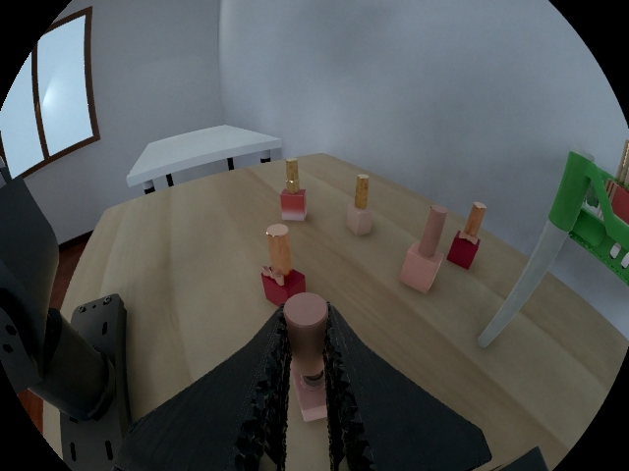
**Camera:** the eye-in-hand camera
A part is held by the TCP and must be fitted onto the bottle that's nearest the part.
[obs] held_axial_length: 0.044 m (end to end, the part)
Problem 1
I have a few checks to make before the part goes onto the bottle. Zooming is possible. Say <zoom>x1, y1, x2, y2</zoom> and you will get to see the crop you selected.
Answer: <zoom>260, 300, 360, 400</zoom>
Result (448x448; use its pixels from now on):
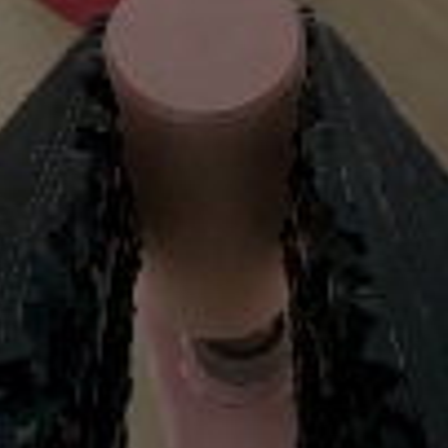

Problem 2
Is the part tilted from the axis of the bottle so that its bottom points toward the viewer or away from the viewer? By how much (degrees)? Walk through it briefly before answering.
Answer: If it were straight, the part would be seen about 25° from end-on
It's seen about 24° from end-on
Its upper end leans 25 - 24 = 1° toward the viewer, so its bottom points away from the viewer
=> Away, 1 degree

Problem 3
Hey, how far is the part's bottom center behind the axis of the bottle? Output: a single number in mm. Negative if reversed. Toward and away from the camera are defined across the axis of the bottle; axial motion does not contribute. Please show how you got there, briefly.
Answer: Bottom at [216, 268], bottle at [241, 321]
Gap along the axis ≈ 6.0 mm
Pushed straight on, it lands at [218, 289]
Its miss has a component of 32.4 px away from the viewer
Scale that way ≈ 7.78 px/mm
Offset = 32.4 / 7.78 = 4.2 mm
=> 4.2

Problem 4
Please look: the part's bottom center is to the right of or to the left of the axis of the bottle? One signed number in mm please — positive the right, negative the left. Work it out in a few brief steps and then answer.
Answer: Bottom at [216, 268], bottle at [241, 321]
Gap along the axis ≈ 6.0 mm
Pushed straight on, it lands at [218, 289]
Its miss has a component of 21.6 px to the left
Scale that way ≈ 9.02 px/mm
Offset = 21.6 / 9.02 = 2.4 mm
=> -2.4
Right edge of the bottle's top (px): [288, 319]
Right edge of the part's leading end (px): [296, 264]
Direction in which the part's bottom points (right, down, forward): [0.00, 0.82, 0.58]
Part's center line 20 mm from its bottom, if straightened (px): [211, 180]
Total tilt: 1 degree
